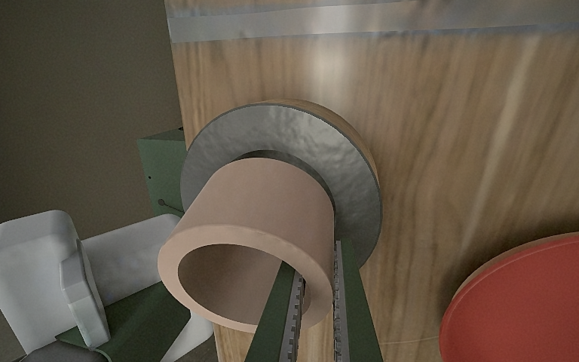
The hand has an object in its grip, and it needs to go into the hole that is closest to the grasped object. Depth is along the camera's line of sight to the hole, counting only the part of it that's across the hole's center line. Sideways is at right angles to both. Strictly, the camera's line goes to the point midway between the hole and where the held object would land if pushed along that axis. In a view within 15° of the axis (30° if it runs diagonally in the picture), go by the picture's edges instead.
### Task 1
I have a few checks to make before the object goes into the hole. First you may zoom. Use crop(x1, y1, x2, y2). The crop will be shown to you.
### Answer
crop(160, 40, 430, 310)
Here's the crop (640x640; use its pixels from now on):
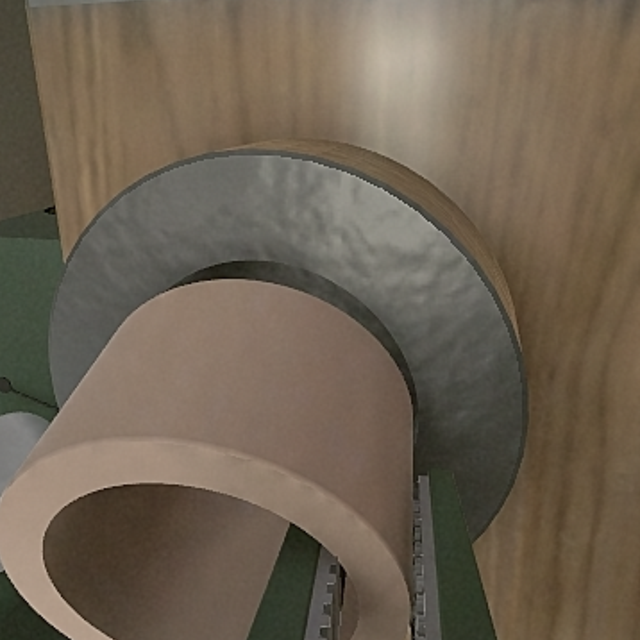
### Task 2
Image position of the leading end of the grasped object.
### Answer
(255, 413)
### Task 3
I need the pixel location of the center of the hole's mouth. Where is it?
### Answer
(265, 407)
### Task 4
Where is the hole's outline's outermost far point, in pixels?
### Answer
(201, 501)
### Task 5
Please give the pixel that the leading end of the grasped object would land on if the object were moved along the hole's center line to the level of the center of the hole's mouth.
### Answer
(267, 395)
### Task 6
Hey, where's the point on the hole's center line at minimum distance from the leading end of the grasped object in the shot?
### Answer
(253, 426)
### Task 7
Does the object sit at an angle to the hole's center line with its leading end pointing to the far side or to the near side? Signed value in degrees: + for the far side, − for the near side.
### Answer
-8.2
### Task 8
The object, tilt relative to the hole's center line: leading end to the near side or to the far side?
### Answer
near side
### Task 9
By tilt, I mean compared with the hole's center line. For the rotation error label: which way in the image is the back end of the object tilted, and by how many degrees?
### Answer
Right, 11.9°
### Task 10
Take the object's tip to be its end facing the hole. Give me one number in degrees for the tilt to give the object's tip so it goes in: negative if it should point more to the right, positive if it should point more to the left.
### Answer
-11.9°
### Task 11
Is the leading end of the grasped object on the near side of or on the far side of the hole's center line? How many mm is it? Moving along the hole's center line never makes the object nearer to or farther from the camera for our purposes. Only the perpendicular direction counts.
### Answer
3 mm to the near side
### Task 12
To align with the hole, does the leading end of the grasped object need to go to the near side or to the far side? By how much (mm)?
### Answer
3 mm to the far side
